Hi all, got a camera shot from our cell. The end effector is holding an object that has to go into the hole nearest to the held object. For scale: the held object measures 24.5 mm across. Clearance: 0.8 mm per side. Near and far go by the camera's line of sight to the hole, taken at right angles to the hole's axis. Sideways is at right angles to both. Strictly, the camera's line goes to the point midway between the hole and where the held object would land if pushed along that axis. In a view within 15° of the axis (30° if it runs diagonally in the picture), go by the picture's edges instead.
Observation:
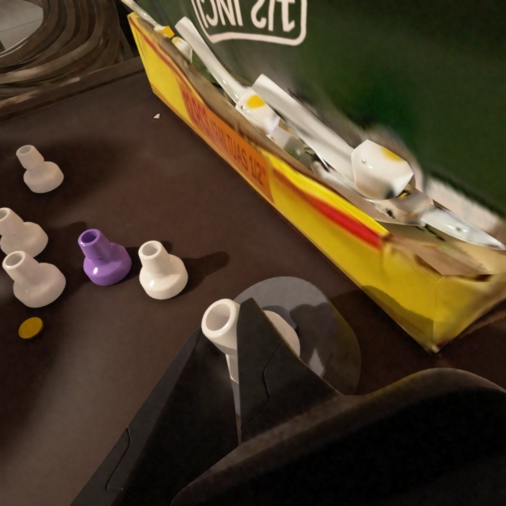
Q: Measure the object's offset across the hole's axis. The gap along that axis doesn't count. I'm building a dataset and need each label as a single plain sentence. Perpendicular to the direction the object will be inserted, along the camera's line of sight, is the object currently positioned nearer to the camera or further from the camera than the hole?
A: It is positioned nearer to the camera.

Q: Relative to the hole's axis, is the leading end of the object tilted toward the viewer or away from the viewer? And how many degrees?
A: Away, 1°

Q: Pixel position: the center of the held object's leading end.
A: x=266, y=355

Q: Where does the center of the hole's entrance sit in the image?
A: x=264, y=338

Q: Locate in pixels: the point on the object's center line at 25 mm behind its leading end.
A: x=224, y=322

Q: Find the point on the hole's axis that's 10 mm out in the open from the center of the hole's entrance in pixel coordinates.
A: x=250, y=326

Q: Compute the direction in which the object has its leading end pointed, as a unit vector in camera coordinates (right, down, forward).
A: [0.51, 0.56, 0.65]

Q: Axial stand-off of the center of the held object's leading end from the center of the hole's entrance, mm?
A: 3.0 mm

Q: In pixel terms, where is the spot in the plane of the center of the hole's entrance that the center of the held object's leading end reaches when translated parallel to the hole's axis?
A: x=271, y=358
